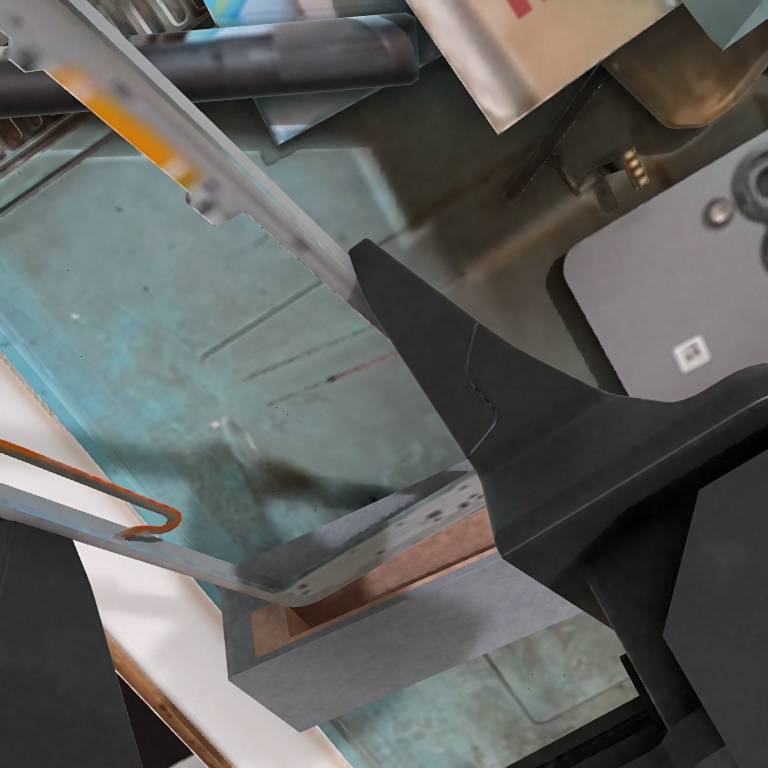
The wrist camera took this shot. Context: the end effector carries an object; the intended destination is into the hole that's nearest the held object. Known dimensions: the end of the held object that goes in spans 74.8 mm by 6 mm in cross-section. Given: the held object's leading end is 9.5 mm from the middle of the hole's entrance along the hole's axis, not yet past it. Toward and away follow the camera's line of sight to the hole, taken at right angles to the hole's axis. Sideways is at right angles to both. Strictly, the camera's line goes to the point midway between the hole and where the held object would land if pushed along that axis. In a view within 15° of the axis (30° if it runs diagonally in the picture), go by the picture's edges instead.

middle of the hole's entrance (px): (425, 558)
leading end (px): (418, 531)
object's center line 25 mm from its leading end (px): (366, 502)
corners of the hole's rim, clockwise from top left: (284, 602), (563, 477), (579, 509), (289, 638)
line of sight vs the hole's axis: 35.4°
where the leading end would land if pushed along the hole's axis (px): (431, 550)
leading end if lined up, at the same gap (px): (412, 539)
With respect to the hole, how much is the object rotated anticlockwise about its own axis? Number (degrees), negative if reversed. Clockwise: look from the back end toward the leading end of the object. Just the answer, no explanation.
+0.3
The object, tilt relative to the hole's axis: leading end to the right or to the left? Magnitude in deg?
13.4° right
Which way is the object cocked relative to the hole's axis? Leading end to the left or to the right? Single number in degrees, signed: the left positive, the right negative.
-13.4
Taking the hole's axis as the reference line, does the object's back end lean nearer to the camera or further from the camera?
nearer
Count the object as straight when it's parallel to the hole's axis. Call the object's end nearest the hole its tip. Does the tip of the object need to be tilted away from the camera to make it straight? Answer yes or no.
no
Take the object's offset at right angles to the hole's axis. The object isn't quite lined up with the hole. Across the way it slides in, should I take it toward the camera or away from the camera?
toward
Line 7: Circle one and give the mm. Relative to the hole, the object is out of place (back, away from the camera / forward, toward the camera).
Back, away from the camera, 0.9 mm
